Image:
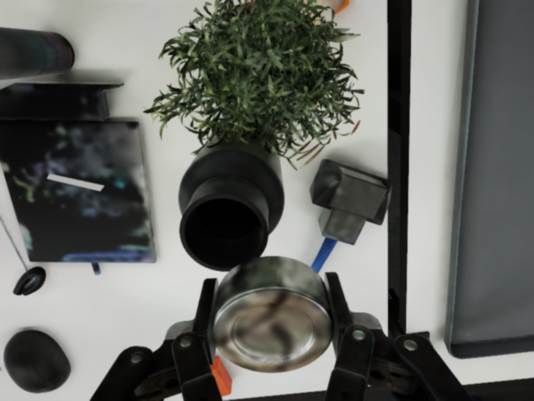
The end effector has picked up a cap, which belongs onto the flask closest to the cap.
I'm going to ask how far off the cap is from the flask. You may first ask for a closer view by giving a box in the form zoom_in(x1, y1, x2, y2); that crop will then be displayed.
zoom_in(110, 71, 440, 401)
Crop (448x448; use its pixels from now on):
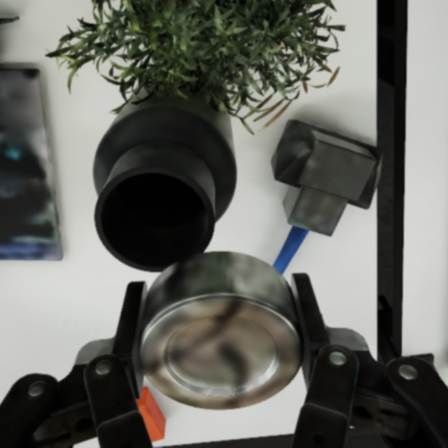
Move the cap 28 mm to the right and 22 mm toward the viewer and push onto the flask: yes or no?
No. That move goes the wrong way. Swing the cap's tail end 5.5° toward the viewer, pivoting on its leading end. Shift the cap 28 mm to the left and 22 mm toward the viewer. Then guide it straight on.
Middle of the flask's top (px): (154, 222)
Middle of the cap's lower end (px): (219, 309)
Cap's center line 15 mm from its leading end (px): (220, 340)
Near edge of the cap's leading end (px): (228, 250)
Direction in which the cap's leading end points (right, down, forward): [-0.01, -0.48, 0.88]
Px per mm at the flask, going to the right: 2.5
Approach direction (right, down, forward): [0.00, -0.39, 0.92]
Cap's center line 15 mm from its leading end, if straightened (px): (220, 337)
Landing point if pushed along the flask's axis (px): (218, 273)
